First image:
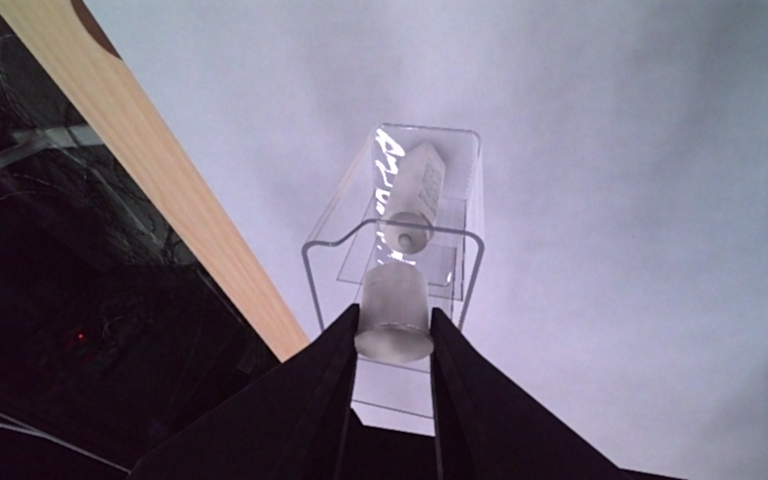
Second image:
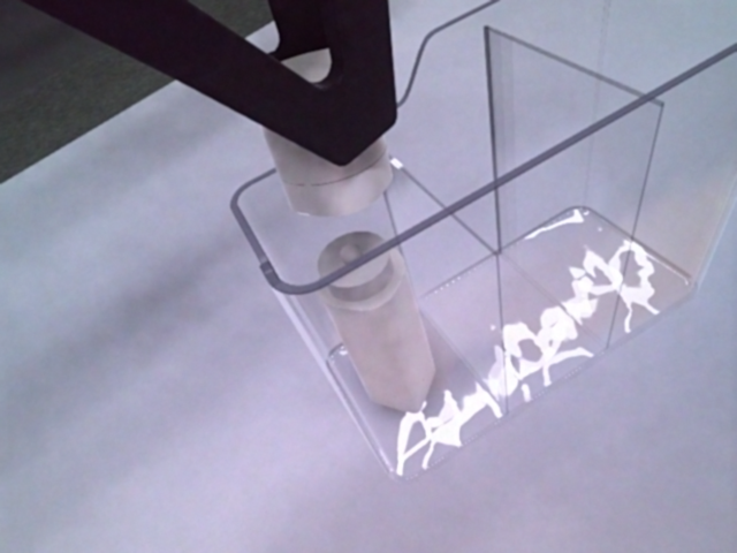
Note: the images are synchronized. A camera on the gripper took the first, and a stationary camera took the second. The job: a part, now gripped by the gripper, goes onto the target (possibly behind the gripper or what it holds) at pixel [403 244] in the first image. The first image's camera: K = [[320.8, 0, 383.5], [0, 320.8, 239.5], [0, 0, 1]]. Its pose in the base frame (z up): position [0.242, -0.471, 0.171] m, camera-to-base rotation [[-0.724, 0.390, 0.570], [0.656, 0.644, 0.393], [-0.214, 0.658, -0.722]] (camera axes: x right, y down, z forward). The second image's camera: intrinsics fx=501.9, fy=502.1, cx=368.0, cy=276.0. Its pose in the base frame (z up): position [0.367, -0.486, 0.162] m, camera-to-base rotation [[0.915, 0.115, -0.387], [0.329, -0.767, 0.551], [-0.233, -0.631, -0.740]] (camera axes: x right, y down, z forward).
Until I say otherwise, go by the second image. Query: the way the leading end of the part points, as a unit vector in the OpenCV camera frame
[0.22, 0.76, 0.61]
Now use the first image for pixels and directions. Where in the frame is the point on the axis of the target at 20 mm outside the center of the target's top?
(394, 280)
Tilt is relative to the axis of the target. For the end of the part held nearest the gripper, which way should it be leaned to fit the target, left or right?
left
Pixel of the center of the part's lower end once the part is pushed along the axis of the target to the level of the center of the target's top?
(403, 249)
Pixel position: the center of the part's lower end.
(395, 281)
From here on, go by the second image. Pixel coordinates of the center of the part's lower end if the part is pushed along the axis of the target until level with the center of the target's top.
(359, 241)
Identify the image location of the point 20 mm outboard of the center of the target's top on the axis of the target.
(325, 186)
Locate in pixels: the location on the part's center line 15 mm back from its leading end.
(322, 125)
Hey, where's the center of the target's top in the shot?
(349, 247)
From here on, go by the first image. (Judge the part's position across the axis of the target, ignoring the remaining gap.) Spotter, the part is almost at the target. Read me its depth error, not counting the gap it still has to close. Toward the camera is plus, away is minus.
-3.1 mm
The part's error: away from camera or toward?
Away from the camera.
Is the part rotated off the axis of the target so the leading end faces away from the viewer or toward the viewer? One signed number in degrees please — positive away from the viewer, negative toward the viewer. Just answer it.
-4
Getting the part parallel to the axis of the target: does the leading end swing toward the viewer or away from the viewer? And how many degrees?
4° away
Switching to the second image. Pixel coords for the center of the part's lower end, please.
(340, 188)
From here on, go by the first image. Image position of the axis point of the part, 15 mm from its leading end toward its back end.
(394, 316)
